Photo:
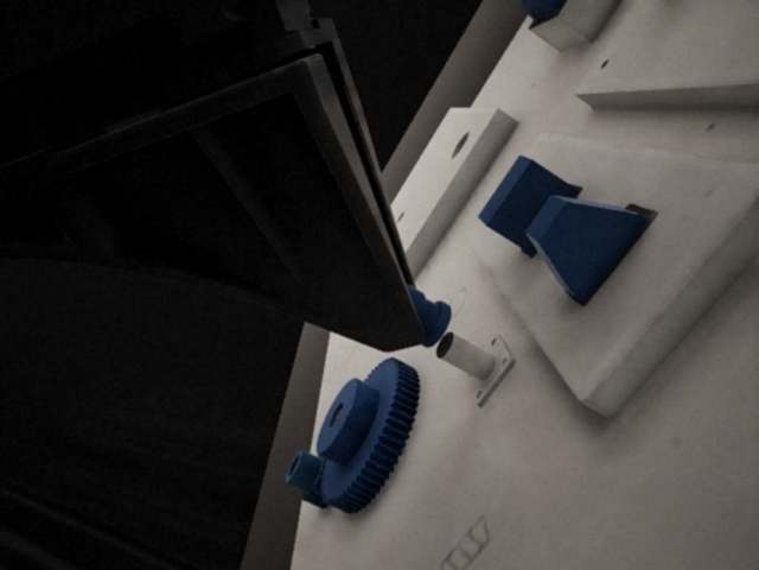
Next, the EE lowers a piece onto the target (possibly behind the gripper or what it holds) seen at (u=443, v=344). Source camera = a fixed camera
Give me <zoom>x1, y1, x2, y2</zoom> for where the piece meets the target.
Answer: <zoom>380, 270, 500, 390</zoom>
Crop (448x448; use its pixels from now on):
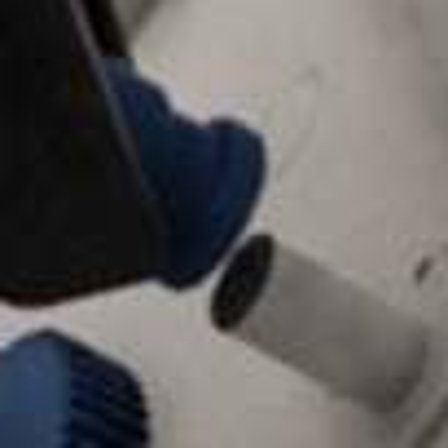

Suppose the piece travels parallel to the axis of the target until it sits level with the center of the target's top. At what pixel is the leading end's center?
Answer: [251, 232]

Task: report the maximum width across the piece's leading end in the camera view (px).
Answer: 181 px

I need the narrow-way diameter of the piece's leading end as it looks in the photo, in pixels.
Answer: 64 px

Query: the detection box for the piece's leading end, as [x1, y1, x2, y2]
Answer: [168, 133, 270, 295]

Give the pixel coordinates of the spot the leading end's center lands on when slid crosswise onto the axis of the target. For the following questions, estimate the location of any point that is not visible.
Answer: [204, 260]

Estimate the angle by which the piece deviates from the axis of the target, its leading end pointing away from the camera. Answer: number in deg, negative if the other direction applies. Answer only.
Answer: +1.2

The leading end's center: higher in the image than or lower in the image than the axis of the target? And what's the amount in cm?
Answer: higher, 0.37 cm

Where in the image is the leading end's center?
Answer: [218, 213]

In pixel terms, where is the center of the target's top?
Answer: [238, 278]

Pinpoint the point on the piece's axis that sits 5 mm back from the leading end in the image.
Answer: [165, 184]

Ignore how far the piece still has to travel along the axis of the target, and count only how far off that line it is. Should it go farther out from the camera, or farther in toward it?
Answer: Farther in toward the camera, 2.3 mm.

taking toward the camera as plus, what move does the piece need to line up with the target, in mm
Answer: +2.3 mm

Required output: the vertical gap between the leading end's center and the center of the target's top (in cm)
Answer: 0.32 cm
